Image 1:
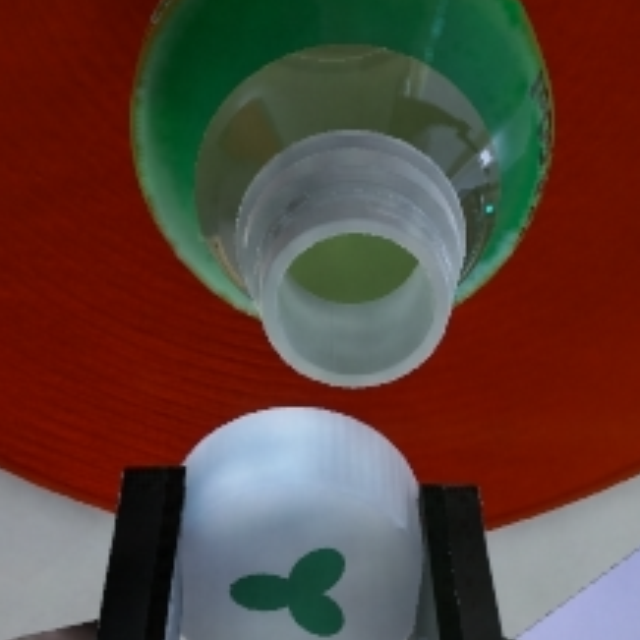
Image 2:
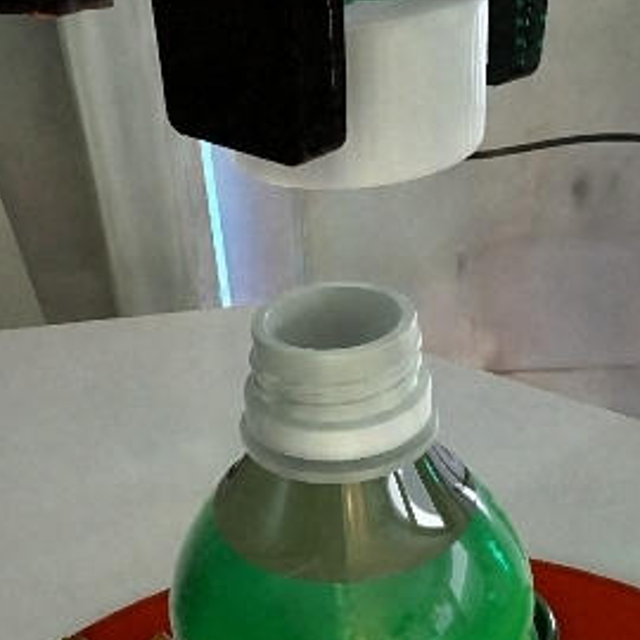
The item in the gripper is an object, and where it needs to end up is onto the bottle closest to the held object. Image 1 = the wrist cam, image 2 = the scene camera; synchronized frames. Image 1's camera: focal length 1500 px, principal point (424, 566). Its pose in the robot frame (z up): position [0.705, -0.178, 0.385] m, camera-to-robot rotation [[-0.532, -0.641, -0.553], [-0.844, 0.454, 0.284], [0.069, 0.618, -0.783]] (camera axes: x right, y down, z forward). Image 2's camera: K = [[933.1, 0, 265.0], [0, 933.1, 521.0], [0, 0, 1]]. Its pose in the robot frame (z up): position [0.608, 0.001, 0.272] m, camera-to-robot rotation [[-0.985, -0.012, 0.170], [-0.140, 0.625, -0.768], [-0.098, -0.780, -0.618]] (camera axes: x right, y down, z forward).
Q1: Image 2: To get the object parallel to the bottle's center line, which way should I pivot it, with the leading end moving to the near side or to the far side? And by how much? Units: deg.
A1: 0°
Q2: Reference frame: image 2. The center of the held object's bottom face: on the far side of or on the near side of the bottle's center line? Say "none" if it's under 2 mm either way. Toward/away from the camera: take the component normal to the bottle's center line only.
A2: Near side
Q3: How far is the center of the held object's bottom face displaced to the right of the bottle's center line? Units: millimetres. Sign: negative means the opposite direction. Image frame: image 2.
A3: 4.2
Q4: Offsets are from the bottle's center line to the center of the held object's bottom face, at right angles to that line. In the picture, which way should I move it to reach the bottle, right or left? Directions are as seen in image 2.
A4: left
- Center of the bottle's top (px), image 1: (355, 306)
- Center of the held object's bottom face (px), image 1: (296, 509)
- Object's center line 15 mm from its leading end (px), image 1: (296, 586)
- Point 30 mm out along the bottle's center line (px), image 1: (364, 430)
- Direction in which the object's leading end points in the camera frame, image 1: [-0.07, -0.61, 0.79]
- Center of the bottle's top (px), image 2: (332, 315)
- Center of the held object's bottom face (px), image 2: (355, 148)
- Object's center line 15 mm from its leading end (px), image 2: (349, 9)
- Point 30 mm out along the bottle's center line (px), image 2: (320, 108)
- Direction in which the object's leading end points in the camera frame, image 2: [0.10, 0.78, 0.61]
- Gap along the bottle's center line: 28.7 mm
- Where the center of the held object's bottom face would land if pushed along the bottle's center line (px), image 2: (363, 358)
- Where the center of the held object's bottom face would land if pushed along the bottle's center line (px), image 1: (296, 386)
